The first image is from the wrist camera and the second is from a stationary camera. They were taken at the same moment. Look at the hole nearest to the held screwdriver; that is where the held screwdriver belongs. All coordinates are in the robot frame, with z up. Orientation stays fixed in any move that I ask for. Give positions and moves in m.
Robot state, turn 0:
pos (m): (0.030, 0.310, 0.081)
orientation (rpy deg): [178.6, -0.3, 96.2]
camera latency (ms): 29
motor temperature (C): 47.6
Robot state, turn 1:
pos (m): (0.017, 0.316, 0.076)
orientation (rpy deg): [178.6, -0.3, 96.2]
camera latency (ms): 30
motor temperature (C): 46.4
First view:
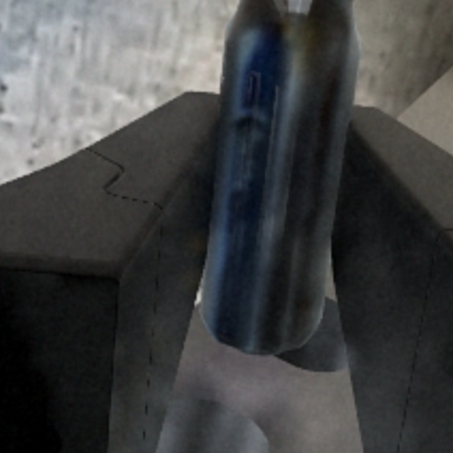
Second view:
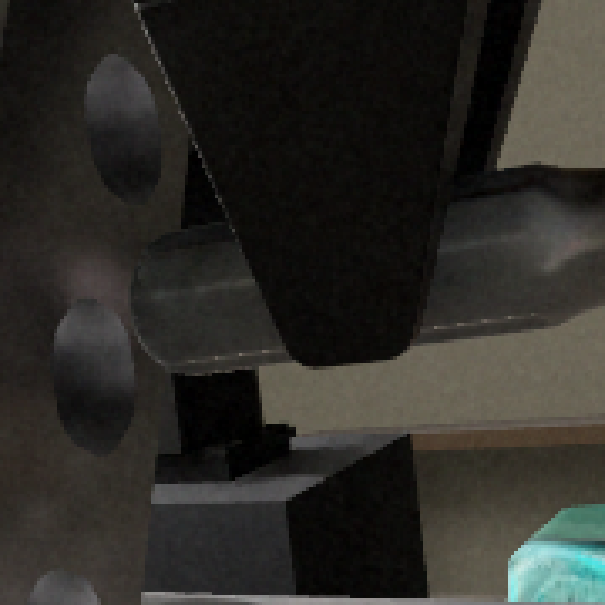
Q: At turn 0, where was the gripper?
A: (0.030, 0.310, 0.081)
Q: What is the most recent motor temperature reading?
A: 46.4 C
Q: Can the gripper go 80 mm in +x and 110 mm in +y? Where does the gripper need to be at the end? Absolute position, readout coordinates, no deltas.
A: (0.097, 0.426, 0.076)
